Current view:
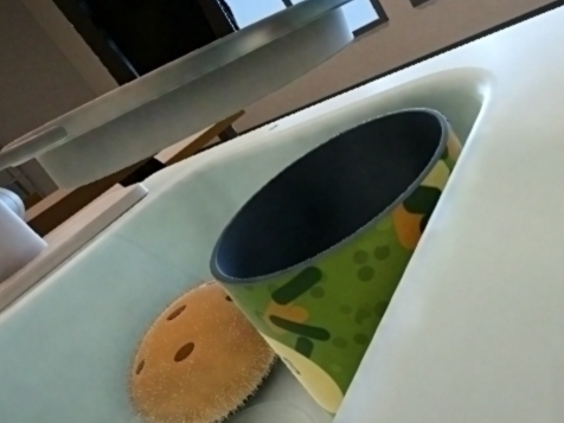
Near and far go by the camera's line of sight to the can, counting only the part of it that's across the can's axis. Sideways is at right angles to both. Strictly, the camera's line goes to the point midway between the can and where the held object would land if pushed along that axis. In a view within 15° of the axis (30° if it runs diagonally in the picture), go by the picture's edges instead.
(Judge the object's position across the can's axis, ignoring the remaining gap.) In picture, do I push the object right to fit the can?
Yes
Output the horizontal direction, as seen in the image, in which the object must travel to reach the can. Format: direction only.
right
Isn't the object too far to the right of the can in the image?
No
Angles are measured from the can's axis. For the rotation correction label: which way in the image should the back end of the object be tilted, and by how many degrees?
Left, 5°
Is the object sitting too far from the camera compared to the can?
No
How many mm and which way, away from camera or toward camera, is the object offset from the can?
9.1 mm toward the camera.
